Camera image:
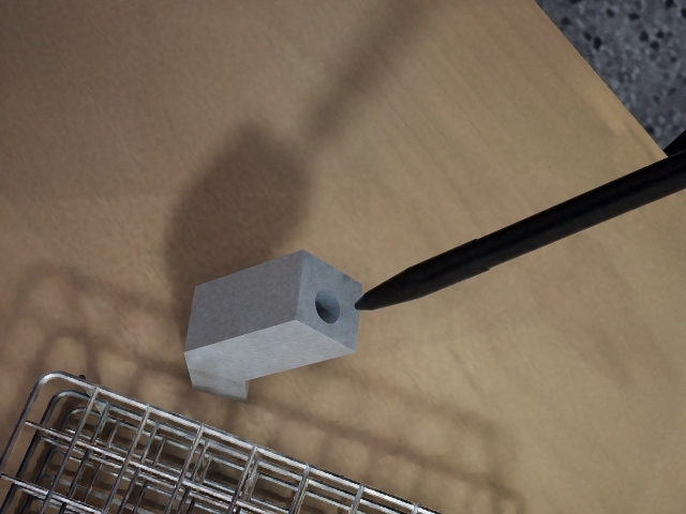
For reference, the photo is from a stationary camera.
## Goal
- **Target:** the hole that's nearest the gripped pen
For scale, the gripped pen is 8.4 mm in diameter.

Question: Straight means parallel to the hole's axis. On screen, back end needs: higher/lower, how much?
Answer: Lower, 5.0°

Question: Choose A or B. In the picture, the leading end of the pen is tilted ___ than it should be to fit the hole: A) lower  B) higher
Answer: A

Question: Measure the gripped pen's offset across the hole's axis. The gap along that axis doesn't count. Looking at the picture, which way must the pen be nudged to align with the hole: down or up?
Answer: Up

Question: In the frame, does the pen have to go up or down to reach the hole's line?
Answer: It has to go up in the frame.
